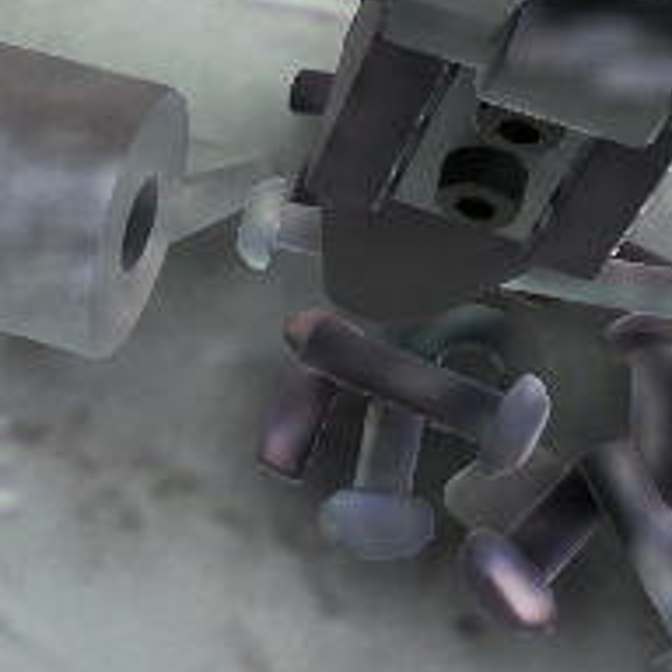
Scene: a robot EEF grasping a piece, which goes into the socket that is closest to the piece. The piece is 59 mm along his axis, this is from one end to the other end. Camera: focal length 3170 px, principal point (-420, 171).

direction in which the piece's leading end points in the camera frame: [-0.93, -0.17, 0.32]
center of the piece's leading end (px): (238, 218)
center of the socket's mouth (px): (140, 224)
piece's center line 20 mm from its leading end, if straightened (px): (490, 287)
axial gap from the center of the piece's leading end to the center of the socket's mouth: 7.2 mm
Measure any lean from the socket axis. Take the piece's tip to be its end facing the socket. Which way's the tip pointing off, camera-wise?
Toward the camera.
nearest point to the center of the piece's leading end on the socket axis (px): (226, 248)
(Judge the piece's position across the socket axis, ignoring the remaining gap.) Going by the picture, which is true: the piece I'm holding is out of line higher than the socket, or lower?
higher
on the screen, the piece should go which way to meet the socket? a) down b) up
a
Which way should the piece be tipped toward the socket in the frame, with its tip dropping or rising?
rising
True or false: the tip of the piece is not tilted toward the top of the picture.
True
